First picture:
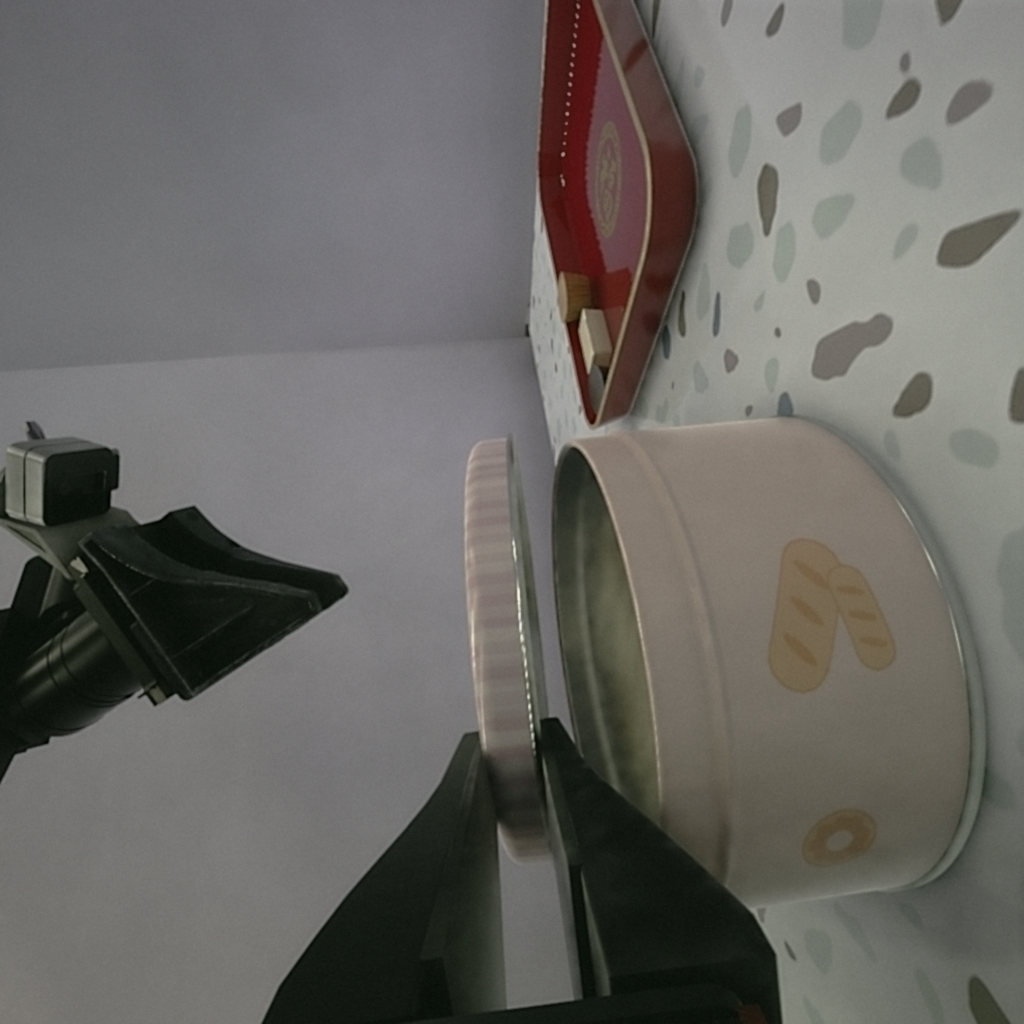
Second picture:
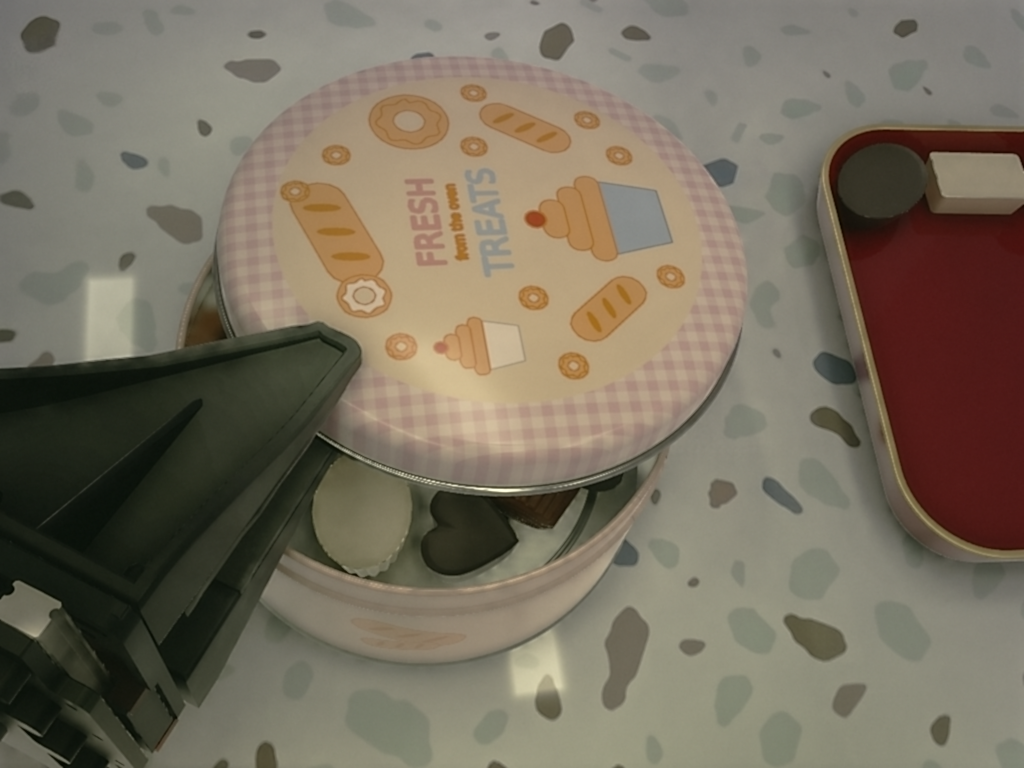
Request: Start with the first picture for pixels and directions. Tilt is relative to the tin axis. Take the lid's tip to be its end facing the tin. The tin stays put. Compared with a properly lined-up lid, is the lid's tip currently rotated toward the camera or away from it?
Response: The tip is rotated 6.7° toward the camera.
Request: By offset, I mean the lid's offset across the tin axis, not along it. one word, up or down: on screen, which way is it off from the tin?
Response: up
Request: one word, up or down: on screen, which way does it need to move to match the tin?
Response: down
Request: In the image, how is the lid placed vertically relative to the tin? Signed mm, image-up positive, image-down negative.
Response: +9 mm
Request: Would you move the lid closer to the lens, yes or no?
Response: Yes
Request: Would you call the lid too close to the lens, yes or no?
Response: No
